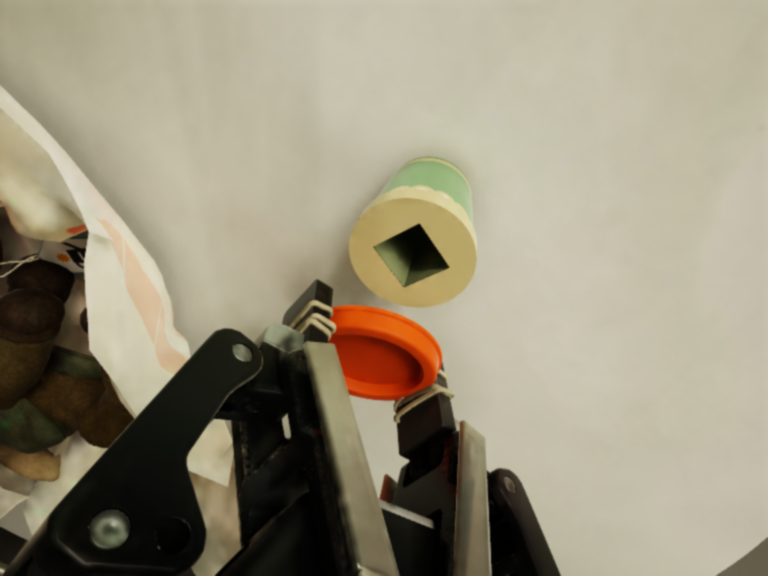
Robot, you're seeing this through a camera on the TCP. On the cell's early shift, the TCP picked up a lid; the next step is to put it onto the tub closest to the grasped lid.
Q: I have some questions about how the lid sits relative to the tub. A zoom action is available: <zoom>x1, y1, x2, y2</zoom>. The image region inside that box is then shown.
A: <zoom>220, 180, 560, 520</zoom>
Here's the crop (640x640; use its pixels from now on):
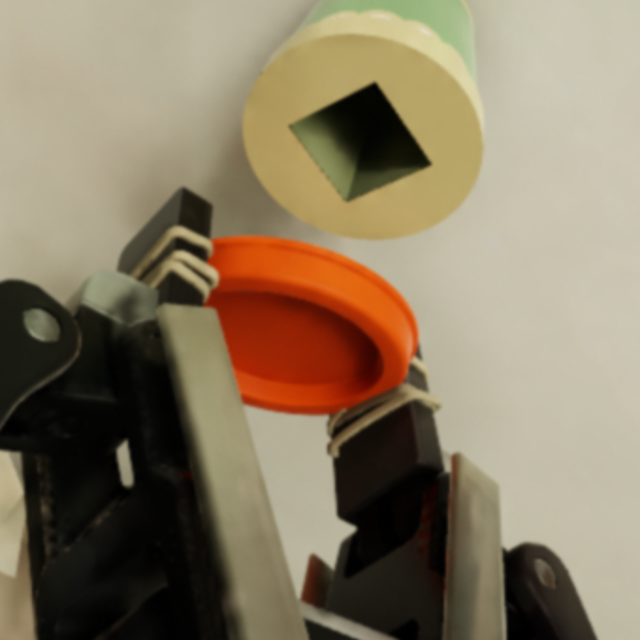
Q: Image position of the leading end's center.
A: [283, 319]
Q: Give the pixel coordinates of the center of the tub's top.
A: [359, 145]
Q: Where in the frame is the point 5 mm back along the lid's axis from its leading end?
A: [278, 342]
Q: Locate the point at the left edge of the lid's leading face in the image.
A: [152, 287]
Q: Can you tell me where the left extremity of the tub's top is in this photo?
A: [243, 108]
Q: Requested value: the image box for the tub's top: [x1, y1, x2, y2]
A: [243, 34, 481, 238]
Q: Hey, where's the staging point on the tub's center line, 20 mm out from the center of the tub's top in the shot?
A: [341, 207]
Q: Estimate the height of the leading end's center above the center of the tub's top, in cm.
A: 2.24 cm
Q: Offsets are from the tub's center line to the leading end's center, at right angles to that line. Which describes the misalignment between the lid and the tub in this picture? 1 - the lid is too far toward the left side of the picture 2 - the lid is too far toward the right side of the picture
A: 1
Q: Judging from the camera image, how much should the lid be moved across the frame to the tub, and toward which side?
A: 3.7 mm toward the right
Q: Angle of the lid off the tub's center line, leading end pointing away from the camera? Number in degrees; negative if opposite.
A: -12
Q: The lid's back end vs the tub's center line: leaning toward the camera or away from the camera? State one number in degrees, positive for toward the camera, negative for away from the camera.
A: -12
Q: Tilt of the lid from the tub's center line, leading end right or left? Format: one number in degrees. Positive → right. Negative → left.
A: -5
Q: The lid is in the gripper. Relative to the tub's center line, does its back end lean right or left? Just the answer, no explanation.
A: right
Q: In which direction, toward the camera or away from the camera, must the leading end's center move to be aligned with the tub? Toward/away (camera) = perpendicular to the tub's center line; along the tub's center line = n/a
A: toward
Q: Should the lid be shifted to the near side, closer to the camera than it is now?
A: Yes
